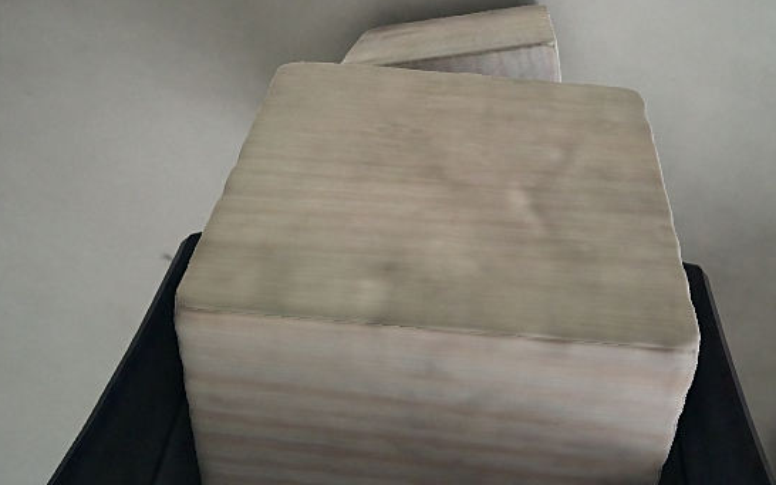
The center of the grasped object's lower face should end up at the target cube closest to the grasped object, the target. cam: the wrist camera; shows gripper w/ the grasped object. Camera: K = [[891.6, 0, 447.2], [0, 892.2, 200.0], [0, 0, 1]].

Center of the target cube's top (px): [459, 164]
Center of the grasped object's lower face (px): [451, 213]
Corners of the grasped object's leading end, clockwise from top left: [280, 56], [645, 86], [590, 340], [296, 315]
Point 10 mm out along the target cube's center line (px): [456, 184]
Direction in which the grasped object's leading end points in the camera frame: [0.06, -0.59, 0.80]
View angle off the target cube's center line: 19°
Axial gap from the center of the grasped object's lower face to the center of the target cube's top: 22 mm
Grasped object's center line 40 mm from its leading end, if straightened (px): [431, 350]
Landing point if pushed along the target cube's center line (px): [458, 166]
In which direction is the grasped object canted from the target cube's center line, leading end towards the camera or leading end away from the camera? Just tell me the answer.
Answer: Towards
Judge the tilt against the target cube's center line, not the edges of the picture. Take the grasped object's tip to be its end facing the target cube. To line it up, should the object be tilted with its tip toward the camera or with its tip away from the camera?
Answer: Tilt it 15° with its tip away from the camera.
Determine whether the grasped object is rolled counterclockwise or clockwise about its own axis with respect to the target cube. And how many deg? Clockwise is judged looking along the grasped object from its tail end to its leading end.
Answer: Clockwise, 13°
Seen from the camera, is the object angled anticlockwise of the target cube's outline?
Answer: No
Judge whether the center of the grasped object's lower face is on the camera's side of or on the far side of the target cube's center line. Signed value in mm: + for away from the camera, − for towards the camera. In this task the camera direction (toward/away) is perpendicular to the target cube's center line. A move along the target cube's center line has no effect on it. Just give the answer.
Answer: 0
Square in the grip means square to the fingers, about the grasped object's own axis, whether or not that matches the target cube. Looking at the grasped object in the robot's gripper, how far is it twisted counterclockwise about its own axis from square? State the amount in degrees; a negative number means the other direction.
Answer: -1
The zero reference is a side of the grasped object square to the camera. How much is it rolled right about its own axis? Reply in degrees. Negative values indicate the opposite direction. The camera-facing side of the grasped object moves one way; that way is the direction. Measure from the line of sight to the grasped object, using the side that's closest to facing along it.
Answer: -1
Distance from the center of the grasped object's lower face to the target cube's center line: 0 mm
